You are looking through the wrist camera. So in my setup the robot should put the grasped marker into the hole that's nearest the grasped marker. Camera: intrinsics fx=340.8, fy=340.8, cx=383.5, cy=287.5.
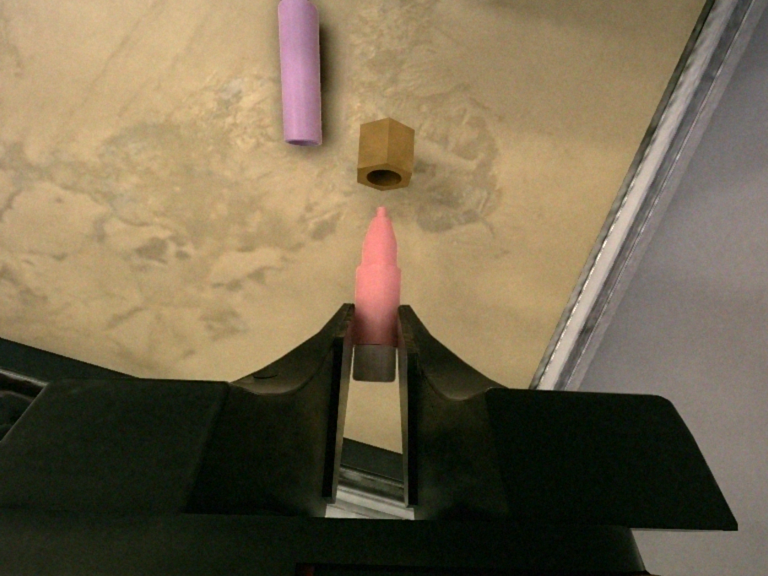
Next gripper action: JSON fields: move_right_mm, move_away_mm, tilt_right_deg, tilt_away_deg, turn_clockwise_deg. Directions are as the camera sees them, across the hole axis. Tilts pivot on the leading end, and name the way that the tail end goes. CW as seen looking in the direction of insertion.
{"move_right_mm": 0.1, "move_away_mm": 4.8, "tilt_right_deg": 0, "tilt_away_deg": 5, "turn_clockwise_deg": 0}
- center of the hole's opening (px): [384, 178]
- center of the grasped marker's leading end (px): [382, 206]
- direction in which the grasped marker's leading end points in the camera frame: [0.04, -0.97, 0.24]
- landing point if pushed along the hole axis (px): [384, 173]
